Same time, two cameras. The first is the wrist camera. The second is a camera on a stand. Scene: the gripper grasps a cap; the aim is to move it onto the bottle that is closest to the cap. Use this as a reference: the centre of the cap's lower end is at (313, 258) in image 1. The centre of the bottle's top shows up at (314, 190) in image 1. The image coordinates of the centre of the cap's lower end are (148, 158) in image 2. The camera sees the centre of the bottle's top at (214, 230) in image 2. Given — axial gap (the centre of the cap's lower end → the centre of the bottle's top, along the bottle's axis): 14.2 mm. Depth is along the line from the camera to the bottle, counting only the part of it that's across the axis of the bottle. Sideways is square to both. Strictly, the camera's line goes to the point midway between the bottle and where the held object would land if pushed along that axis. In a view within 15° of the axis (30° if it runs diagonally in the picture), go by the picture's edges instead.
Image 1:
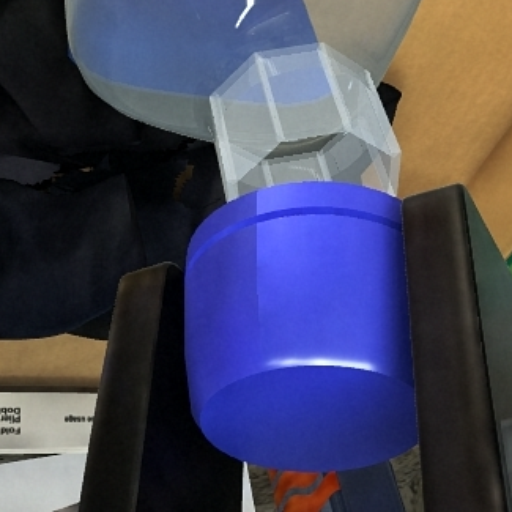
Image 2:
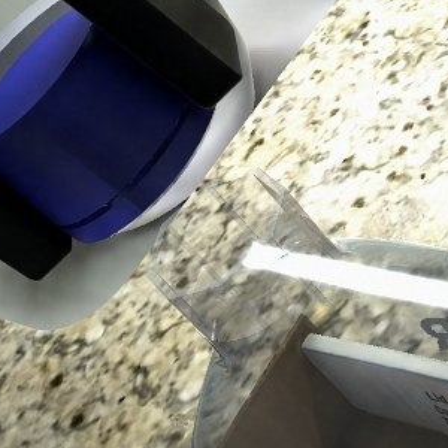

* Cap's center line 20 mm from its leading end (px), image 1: (316, 410)
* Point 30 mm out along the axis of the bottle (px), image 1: (371, 382)
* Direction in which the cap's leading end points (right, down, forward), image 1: [0.00, -0.72, 0.69]
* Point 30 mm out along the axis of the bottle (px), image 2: (91, 98)
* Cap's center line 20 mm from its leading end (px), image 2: (42, 77)
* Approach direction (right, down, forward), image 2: [0.45, 0.67, 0.59]
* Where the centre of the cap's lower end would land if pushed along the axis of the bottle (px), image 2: (203, 216)
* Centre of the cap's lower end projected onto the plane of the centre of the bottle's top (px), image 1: (290, 175)
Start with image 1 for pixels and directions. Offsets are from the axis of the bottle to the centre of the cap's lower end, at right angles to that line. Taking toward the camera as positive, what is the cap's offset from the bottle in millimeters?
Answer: 4.4 mm
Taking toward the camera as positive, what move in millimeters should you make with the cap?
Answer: -4.4 mm
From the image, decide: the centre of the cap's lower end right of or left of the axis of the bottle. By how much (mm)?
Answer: Left, 2.6 mm
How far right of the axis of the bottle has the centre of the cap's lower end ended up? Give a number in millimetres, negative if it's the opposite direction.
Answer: -2.6
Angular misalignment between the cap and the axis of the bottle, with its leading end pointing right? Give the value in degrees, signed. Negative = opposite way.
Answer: 12
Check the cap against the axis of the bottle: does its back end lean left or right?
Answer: Left
